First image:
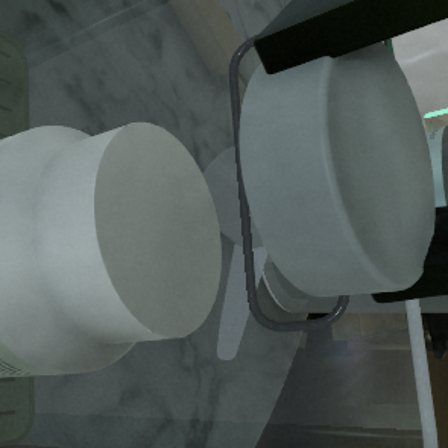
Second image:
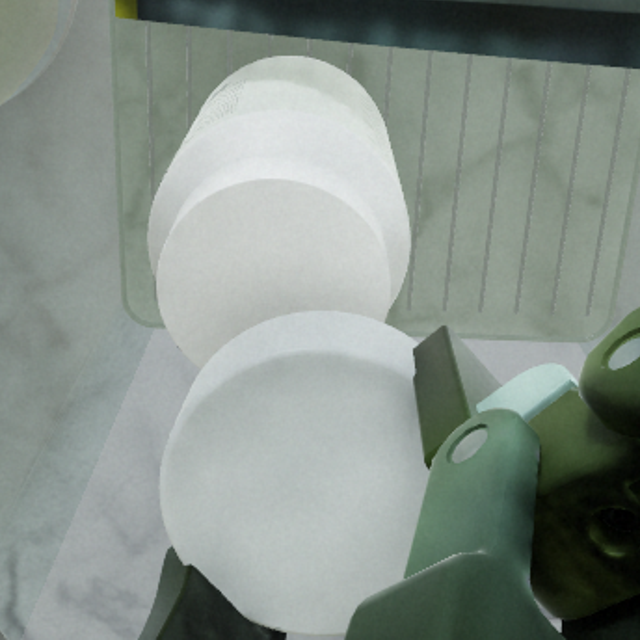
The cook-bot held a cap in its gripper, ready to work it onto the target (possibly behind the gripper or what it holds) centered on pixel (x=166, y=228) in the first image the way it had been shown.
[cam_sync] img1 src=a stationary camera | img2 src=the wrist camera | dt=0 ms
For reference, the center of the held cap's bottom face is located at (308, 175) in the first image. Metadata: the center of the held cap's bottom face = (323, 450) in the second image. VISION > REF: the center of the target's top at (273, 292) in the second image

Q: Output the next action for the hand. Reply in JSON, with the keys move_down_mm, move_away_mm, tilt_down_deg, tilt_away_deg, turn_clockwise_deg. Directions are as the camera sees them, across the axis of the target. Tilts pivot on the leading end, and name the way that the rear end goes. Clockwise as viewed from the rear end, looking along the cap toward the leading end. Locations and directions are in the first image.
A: {"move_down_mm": 4.1, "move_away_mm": -19.6, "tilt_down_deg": 0, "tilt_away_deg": 7, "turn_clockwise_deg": 0}
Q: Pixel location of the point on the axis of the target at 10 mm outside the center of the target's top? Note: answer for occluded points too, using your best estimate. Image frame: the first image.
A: (213, 219)
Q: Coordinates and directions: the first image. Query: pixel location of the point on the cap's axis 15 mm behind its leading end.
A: (385, 158)
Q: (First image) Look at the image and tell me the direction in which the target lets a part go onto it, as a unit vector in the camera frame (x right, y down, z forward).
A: [-0.80, 0.15, 0.58]
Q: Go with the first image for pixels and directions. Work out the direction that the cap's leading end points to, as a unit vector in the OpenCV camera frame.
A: [-0.73, 0.13, 0.67]
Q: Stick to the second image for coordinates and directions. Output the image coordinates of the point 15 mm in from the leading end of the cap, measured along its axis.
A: (320, 498)
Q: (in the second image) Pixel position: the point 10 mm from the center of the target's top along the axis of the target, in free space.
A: (270, 316)
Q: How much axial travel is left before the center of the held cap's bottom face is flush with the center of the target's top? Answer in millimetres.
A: 21.5 mm
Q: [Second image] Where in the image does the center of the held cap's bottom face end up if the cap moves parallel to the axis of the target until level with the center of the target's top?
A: (323, 383)
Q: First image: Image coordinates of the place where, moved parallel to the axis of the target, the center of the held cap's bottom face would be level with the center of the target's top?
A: (211, 197)
